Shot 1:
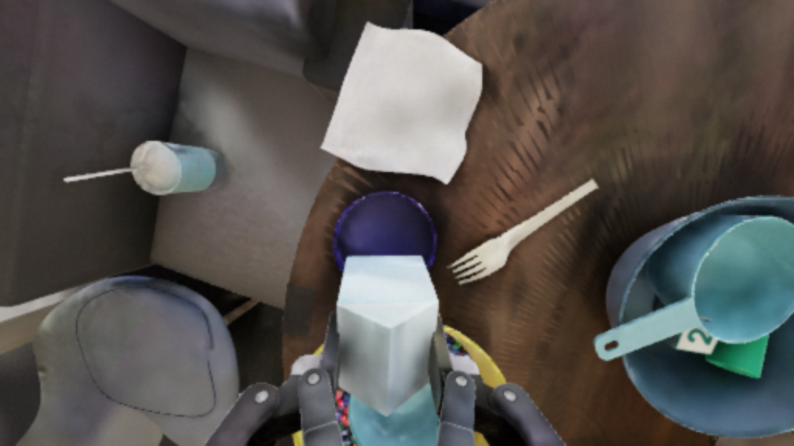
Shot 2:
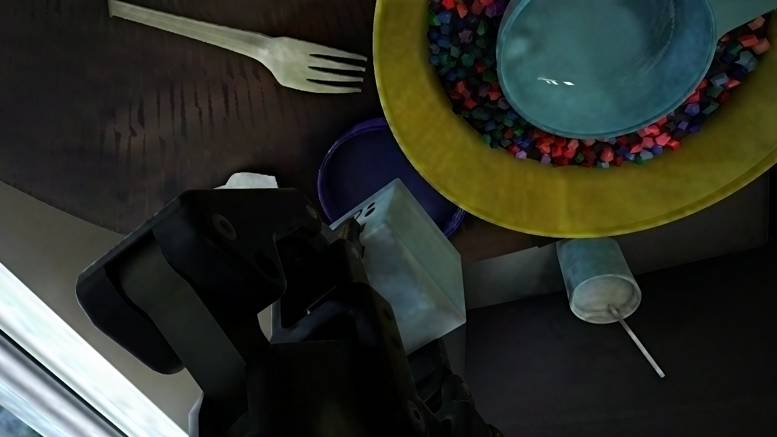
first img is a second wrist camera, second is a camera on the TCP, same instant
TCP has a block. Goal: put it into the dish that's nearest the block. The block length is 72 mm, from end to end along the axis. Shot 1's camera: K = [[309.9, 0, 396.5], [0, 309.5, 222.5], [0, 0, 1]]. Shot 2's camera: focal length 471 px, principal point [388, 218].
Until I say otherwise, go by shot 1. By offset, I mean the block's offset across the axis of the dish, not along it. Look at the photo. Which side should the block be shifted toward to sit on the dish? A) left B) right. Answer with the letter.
A

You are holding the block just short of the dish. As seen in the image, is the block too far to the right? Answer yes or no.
Yes

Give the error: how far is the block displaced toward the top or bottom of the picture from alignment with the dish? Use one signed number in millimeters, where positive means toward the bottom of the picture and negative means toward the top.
+16.8 mm

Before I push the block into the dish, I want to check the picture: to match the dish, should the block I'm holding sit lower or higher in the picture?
higher

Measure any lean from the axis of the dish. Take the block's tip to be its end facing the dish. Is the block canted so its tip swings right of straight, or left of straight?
Left

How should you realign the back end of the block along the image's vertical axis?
Tilt it up

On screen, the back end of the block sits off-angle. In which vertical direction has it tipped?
Down

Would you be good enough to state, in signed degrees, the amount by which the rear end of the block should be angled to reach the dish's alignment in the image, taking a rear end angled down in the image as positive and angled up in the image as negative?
-11°
